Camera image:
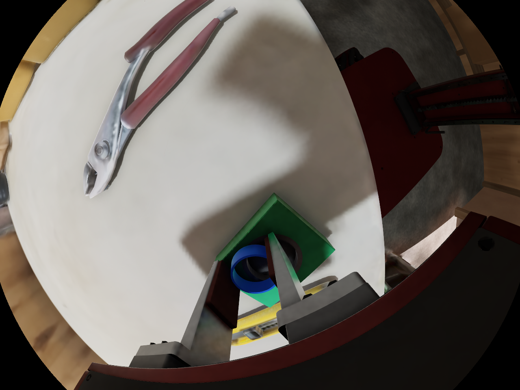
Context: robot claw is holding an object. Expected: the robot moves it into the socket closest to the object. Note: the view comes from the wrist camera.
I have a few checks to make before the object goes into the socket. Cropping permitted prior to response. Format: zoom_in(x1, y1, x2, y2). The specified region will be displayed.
zoom_in(190, 210, 330, 350)
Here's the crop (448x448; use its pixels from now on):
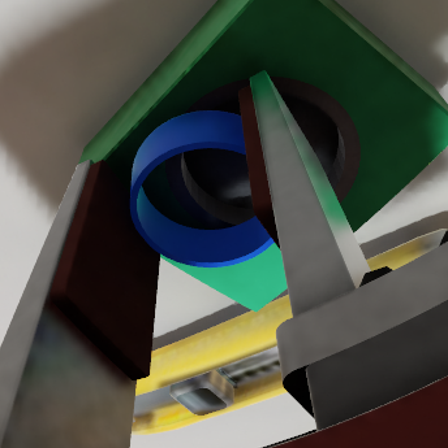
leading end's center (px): (209, 176)
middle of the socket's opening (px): (264, 164)
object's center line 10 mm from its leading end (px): (210, 203)
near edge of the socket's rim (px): (260, 92)
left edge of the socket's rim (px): (181, 170)
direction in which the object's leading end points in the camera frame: [-0.03, -0.21, 0.98]
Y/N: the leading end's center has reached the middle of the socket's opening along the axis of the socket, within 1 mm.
yes
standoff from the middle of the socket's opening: 1 mm
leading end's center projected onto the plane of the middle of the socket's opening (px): (209, 175)
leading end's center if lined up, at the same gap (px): (264, 165)
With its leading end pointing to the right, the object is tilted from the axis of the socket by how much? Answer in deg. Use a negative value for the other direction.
-0.4
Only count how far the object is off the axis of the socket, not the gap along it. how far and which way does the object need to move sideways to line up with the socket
12 mm right
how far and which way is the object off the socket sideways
12 mm left
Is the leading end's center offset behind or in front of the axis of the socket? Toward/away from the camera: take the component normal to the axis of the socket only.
behind
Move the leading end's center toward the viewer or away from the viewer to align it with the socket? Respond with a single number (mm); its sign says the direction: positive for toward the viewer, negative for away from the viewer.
2
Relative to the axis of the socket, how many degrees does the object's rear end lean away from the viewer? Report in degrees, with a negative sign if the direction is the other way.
-0.4
